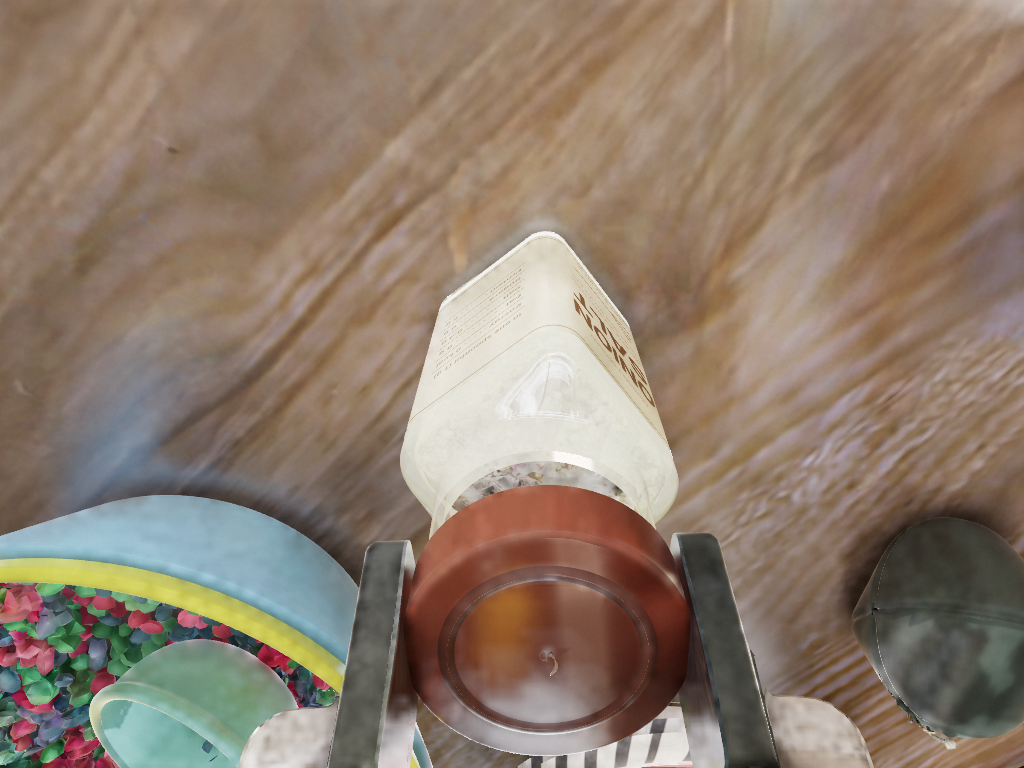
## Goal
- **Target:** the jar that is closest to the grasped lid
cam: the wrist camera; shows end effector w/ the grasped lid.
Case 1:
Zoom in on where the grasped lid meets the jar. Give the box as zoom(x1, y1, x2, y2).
zoom(270, 328, 710, 768)
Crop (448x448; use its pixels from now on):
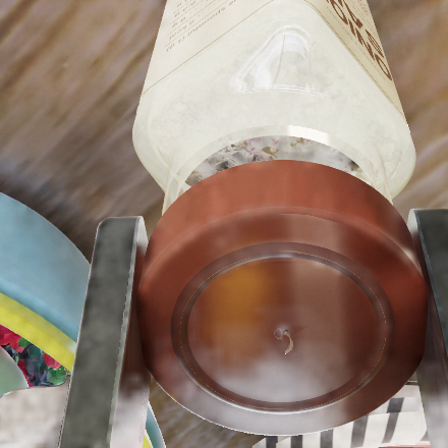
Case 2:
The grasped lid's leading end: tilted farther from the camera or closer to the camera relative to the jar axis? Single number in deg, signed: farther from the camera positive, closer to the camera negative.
1
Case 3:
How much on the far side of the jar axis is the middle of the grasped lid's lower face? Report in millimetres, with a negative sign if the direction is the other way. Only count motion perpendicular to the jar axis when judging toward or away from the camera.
6.3
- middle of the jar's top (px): [277, 224]
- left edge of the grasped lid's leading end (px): [142, 279]
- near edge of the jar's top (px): [273, 124]
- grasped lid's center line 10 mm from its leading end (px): [281, 321]
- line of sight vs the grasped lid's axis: 41°
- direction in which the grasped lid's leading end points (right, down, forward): [0.01, -0.43, 0.90]
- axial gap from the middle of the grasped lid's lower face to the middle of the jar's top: 5.4 mm
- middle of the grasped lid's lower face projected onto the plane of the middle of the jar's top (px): [279, 253]
